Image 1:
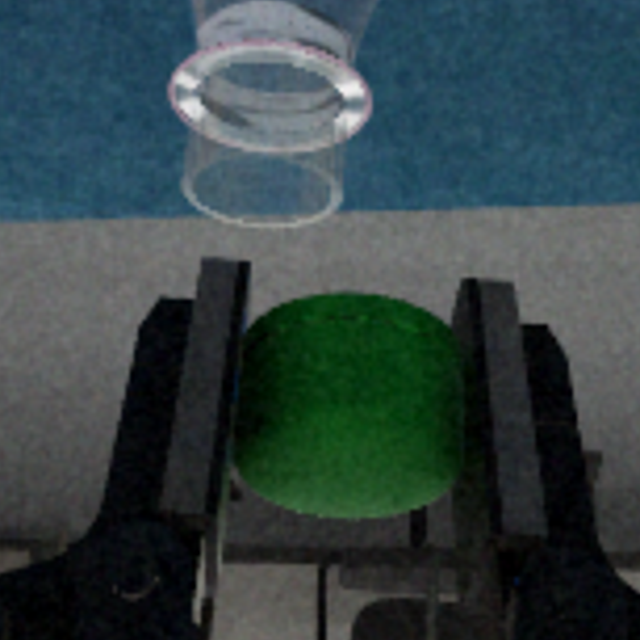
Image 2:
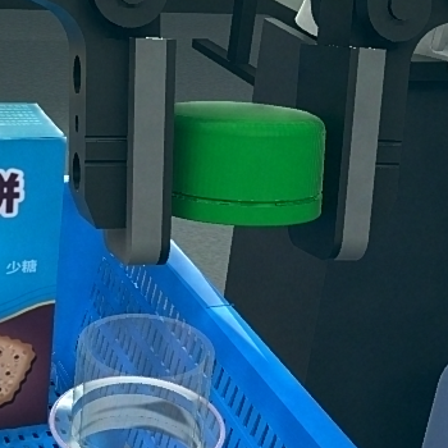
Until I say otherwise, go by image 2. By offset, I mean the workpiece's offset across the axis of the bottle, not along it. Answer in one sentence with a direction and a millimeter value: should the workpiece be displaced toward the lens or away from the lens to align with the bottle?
It should be displaced 8.0 mm toward the lens.
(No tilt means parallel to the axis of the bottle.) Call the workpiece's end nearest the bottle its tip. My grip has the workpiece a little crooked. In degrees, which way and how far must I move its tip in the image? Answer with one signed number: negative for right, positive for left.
4°
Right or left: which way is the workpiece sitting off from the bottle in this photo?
right
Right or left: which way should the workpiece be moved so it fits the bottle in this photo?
left
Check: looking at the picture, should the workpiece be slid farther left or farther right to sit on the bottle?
Farther left
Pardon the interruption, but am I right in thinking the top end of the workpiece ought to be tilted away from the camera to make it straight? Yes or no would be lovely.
No
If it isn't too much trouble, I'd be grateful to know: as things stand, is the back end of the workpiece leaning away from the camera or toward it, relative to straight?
Away
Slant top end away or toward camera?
toward
